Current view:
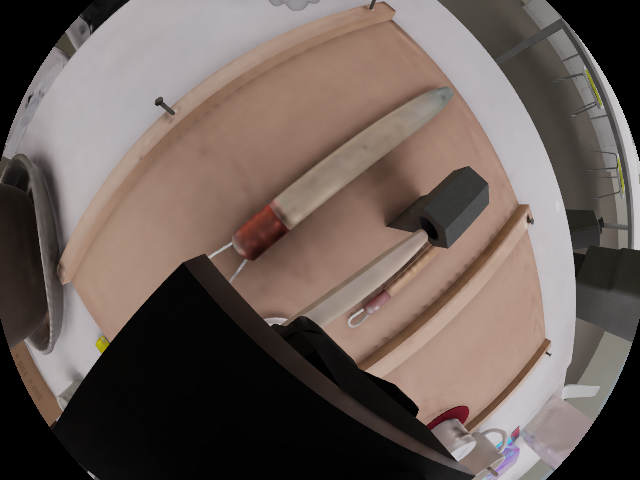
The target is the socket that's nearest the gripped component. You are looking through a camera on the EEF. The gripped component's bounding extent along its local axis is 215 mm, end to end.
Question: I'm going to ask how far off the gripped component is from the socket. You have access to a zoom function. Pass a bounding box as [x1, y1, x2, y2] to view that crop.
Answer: [360, 210, 460, 310]
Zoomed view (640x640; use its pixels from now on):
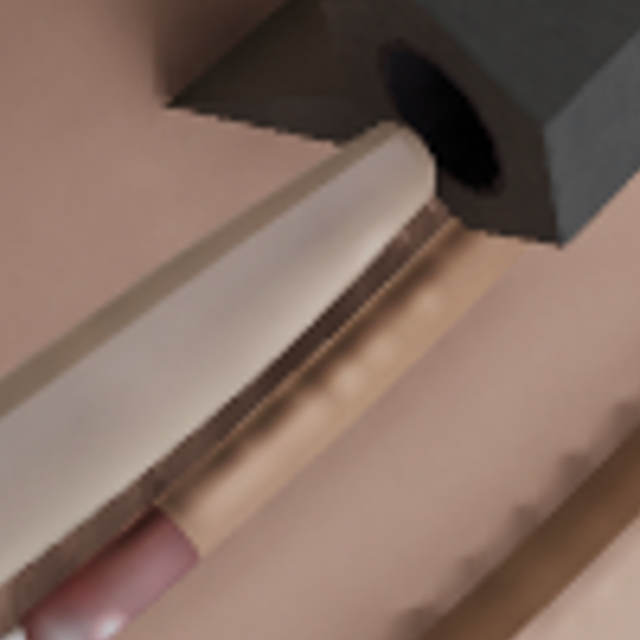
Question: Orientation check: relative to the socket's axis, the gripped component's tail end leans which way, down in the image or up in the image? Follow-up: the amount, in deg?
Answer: up, 3 degrees
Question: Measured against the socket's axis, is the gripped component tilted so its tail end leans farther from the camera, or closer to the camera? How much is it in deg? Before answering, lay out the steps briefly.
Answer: If it were straight, the gripped component would be seen about 67° from end-on
It's seen about 73° from end-on
Its tail end leans 73 - 67 = 6° farther from the camera, so its leading end points closer to the camera
So: farther, 6 degrees
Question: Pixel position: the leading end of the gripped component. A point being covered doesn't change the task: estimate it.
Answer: (418, 149)
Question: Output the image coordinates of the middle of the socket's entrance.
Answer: (441, 121)
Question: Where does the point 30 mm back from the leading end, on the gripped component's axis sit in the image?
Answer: (136, 378)
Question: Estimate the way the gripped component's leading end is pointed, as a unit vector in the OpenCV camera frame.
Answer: [0.79, -0.61, -0.09]
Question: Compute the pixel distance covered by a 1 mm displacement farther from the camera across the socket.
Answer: 4.9
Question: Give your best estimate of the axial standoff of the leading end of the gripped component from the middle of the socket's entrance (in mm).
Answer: 3.0 mm
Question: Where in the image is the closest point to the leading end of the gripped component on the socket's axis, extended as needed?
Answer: (417, 144)
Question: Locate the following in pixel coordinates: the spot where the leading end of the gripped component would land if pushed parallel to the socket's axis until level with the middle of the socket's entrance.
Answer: (442, 126)
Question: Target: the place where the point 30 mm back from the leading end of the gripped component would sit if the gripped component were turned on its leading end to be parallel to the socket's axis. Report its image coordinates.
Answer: (150, 390)
